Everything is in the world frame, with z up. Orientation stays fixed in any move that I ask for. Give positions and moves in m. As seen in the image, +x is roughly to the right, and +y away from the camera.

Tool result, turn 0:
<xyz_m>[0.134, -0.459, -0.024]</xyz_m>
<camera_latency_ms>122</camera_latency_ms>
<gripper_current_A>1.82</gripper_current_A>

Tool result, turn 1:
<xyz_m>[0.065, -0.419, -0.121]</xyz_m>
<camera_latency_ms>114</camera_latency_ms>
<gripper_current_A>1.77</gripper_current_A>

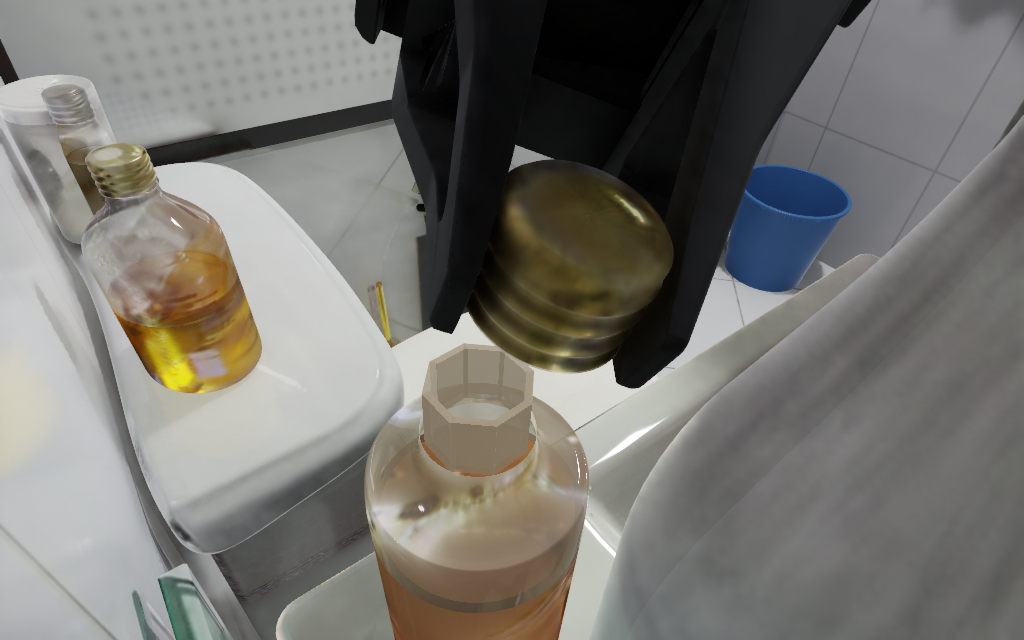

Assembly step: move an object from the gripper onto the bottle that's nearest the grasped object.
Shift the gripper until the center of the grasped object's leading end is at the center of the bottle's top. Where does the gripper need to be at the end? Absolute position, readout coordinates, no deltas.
[0.055, -0.417, -0.143]
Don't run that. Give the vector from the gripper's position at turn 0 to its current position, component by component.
[-0.069, 0.040, -0.097]
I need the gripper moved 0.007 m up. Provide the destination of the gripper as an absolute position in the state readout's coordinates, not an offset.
[0.065, -0.419, -0.114]
